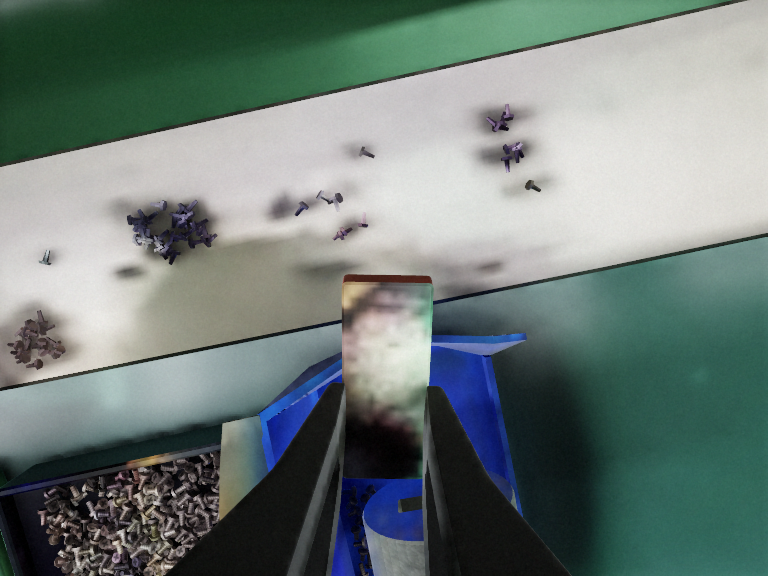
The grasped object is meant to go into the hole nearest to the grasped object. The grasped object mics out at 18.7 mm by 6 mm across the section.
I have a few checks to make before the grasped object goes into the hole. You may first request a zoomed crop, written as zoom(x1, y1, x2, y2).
zoom(170, 136, 610, 576)
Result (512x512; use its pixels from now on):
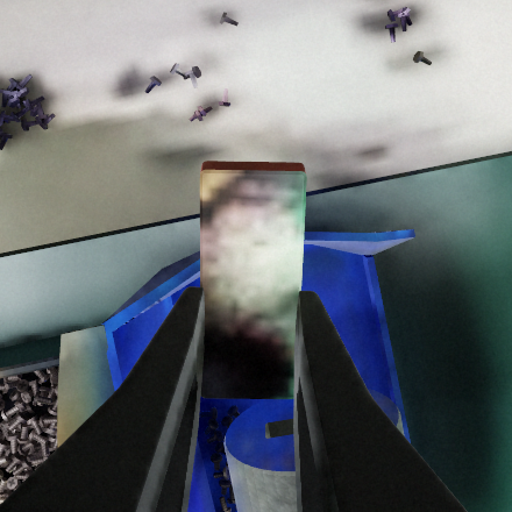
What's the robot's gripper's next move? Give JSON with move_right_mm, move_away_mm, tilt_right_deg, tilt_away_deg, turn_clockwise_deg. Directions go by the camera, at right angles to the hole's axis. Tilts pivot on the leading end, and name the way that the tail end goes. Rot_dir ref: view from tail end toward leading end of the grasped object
{"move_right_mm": 11.4, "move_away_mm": 8.2, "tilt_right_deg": -11, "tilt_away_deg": 13, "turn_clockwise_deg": 0}
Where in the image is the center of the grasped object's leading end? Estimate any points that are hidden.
(248, 391)
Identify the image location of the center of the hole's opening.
(310, 423)
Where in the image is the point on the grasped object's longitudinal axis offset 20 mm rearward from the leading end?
(250, 301)
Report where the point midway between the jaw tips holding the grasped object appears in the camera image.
(250, 310)
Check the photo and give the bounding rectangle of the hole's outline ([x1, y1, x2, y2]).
[265, 407, 358, 438]
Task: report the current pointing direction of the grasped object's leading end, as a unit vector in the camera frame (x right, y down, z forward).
[-0.02, 0.95, 0.33]
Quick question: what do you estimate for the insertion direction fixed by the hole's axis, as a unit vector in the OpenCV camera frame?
[0.19, 0.98, 0.11]
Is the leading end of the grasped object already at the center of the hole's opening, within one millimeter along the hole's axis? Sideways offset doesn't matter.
no
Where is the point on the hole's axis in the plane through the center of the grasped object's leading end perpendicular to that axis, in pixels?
(299, 364)
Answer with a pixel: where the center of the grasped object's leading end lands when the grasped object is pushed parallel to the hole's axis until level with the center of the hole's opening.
(260, 452)
